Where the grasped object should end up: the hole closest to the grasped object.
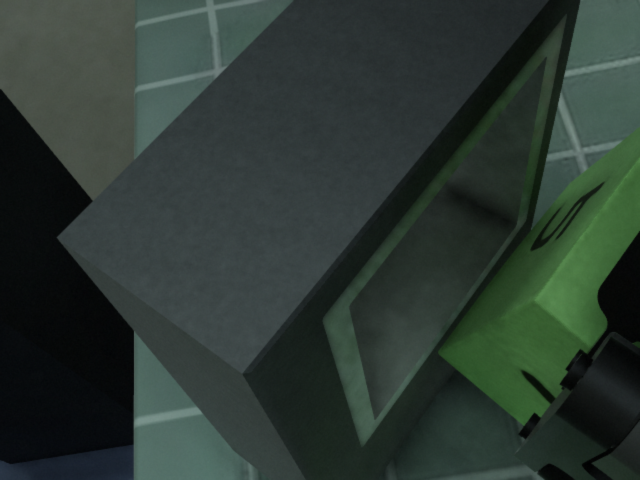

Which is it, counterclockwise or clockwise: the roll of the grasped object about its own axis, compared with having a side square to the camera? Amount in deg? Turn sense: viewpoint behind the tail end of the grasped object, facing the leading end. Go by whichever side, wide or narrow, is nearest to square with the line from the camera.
29° clockwise
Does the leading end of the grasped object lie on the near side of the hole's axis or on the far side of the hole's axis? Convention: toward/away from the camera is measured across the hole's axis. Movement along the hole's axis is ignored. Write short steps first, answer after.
Leading end at (553, 225), hole at (452, 256)
Gap along the axis ≈ 14.7 mm
Pushed straight in, it lands at (503, 198)
Its miss has a component of 15.8 px to the far side
Scale that way ≈ 0.94 px/mm
Offset = 15.8 / 0.94 = 16.8 mm
Answer: far side
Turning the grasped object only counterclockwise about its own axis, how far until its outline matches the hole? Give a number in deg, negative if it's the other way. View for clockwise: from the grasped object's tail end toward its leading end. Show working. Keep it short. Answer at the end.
Across its leading end, its midline runs from (473, 328) to (625, 132)
Matched to the hole, that would run from (474, 328) to (623, 133)
So it's rolled about 1° counterclockwise
Answer: -1
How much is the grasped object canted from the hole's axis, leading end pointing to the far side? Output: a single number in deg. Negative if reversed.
-16
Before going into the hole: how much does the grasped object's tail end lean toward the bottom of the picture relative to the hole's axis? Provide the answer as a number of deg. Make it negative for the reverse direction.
11
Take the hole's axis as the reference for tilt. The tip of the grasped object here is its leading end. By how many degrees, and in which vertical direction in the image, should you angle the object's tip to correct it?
11° down
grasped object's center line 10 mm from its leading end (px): (584, 250)
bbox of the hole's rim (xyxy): [348, 53, 547, 421]
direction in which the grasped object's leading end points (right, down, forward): [-0.76, -0.64, 0.10]
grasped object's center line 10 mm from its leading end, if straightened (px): (589, 244)
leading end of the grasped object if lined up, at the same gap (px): (504, 286)
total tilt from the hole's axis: 19°
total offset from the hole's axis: 25.3 mm
